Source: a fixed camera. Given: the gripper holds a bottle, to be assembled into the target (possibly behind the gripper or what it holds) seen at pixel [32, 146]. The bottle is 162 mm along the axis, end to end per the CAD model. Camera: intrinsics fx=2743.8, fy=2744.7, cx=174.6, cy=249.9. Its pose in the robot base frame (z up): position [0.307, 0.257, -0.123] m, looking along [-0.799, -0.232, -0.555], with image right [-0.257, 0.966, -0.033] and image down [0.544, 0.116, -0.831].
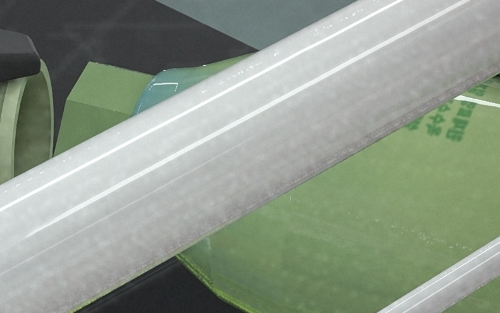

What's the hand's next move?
Tilt the bottle's back end 9° toward the top of the picture and 7° to the far side, pivoting on its leading end. Move the bottle 3.6 mm toward the bottom of the picture and 1.7 mm to the far side. Then slide it straight in.
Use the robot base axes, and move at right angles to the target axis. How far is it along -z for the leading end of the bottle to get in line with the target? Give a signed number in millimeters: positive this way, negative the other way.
4.0
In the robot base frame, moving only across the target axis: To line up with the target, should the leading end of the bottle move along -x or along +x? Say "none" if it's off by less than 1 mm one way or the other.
none
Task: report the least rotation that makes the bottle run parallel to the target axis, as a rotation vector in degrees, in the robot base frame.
[4, 0, 11]
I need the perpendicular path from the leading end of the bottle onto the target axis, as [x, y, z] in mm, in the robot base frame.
[0.5, 0.0, -4.0]
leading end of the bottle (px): (82, 130)
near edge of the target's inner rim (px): (14, 144)
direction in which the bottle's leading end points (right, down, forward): [-0.93, -0.24, 0.29]
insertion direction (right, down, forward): [-0.98, -0.09, 0.17]
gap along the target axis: 9.6 mm
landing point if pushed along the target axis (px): (31, 126)
